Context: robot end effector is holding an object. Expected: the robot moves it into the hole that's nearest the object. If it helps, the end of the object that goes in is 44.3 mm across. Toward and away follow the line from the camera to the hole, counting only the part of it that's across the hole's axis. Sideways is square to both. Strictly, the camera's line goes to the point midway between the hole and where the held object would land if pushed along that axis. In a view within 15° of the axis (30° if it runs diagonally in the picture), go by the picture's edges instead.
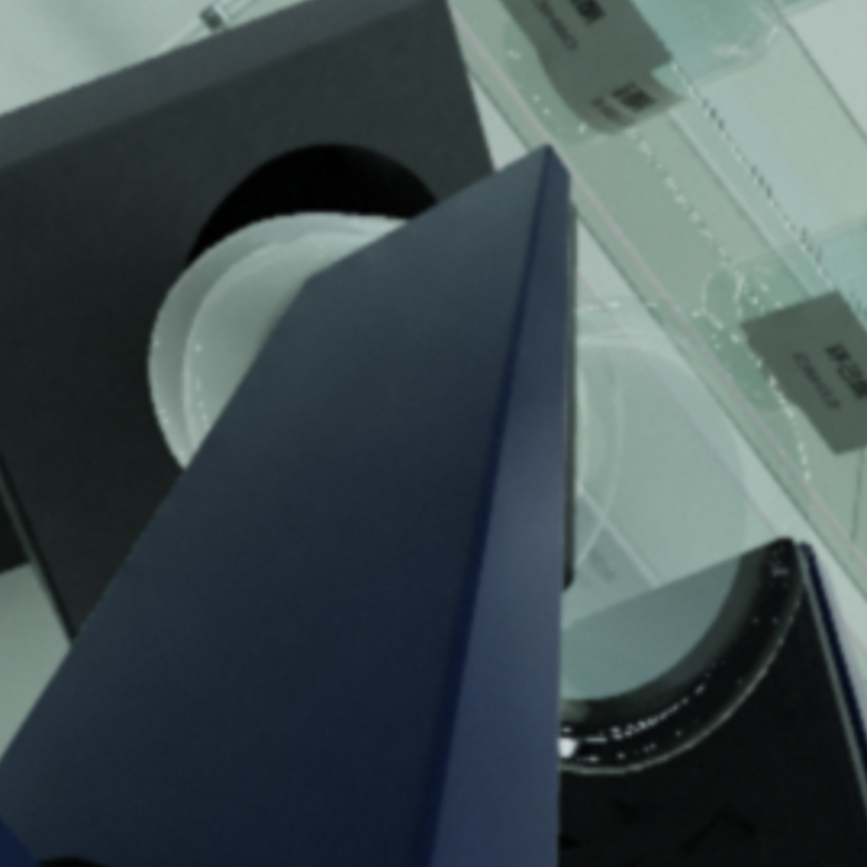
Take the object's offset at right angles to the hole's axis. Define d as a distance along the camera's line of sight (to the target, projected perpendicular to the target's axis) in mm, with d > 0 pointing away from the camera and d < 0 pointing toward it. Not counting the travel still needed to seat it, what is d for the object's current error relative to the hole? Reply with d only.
-2.1
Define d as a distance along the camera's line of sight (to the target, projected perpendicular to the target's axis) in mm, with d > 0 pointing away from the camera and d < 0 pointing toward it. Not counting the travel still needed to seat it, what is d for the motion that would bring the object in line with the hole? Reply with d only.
2.1
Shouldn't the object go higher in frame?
Yes
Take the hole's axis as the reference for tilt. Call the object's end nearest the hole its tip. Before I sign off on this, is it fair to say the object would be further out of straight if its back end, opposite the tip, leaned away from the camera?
No
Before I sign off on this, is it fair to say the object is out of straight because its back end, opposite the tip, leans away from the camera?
No
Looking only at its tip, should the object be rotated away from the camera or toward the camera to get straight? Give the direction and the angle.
Toward the camera, 11°
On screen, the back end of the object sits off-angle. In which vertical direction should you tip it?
Down
